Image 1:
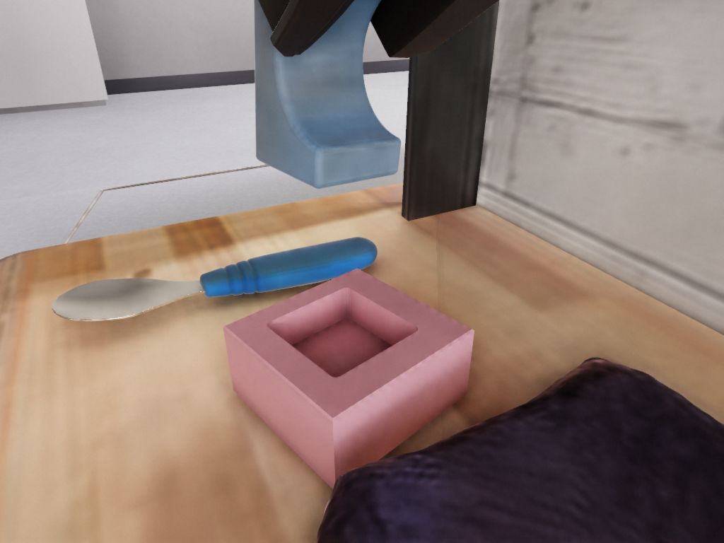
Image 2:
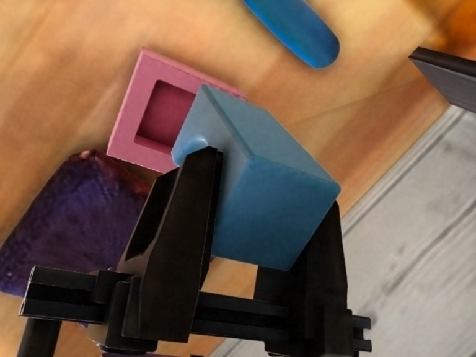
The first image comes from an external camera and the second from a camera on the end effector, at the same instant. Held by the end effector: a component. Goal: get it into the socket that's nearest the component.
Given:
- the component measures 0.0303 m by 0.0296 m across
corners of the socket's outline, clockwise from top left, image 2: (156, 78), (221, 104), (194, 163), (132, 142)
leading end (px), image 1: (326, 167)
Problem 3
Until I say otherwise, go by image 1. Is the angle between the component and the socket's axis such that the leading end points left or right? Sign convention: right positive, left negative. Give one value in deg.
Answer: -5
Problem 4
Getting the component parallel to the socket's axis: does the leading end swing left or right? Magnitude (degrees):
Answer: right, 5°
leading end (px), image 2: (219, 131)
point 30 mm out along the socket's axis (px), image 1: (339, 236)
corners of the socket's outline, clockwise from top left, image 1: (264, 324), (346, 286), (420, 329), (335, 379)
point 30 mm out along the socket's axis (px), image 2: (182, 145)
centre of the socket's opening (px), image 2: (177, 123)
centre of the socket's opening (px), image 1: (341, 326)
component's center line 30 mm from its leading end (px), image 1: (332, 55)
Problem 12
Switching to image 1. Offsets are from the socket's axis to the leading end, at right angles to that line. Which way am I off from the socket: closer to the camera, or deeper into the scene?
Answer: Deeper into the scene.
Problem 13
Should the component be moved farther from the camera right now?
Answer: No
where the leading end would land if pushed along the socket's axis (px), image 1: (331, 297)
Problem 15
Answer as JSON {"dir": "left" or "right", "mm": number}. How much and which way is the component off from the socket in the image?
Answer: {"dir": "left", "mm": 2.8}
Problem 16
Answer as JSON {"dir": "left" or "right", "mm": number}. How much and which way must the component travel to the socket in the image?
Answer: {"dir": "right", "mm": 2.8}
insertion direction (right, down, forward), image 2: [-0.21, -0.43, 0.88]
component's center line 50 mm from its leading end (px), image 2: (260, 200)
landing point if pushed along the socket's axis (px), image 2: (204, 102)
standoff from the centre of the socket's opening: 44.0 mm
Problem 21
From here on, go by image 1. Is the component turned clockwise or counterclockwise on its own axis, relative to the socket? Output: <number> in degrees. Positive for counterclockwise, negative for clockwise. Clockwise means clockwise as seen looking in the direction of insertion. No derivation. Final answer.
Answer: -1
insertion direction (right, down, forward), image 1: [0.01, 0.87, 0.49]
